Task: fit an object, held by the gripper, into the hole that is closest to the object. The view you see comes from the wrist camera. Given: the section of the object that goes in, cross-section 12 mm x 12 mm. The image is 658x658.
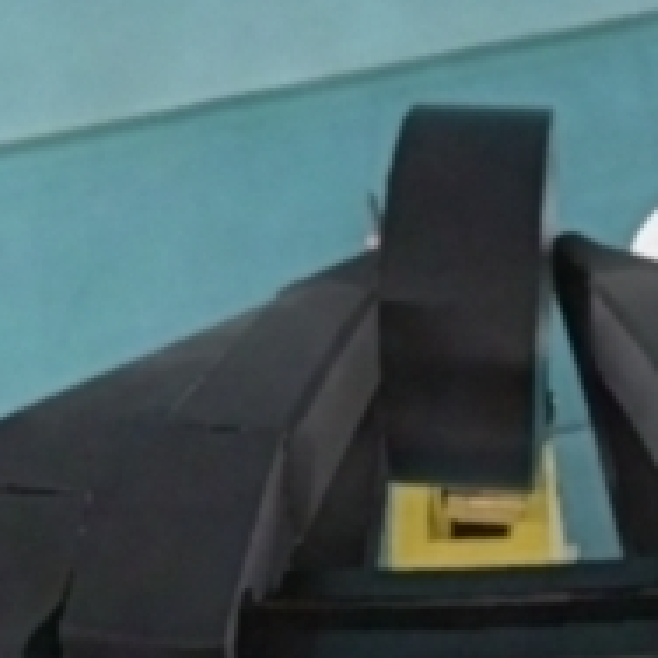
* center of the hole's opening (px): [471, 502]
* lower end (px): [490, 495]
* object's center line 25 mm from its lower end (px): [485, 409]
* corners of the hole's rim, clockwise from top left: [433, 469], [510, 466], [510, 536], [430, 539]
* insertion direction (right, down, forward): [0.13, 0.68, 0.72]
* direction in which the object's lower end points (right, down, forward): [0.05, 0.74, 0.67]
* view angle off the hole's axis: 26°
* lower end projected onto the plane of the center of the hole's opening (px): [494, 509]
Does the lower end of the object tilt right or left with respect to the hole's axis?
left
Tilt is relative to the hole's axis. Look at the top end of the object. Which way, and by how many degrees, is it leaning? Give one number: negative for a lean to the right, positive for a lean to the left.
-5°
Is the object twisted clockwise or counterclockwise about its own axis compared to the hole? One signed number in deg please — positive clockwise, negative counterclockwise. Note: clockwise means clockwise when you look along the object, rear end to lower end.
5
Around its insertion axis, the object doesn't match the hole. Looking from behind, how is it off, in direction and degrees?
Clockwise by 5°
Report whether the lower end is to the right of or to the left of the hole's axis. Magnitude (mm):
3 mm right
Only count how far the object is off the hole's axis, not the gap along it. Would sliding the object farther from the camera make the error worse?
No
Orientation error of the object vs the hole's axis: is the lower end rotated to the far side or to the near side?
near side
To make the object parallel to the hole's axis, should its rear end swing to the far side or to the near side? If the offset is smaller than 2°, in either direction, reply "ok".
near side
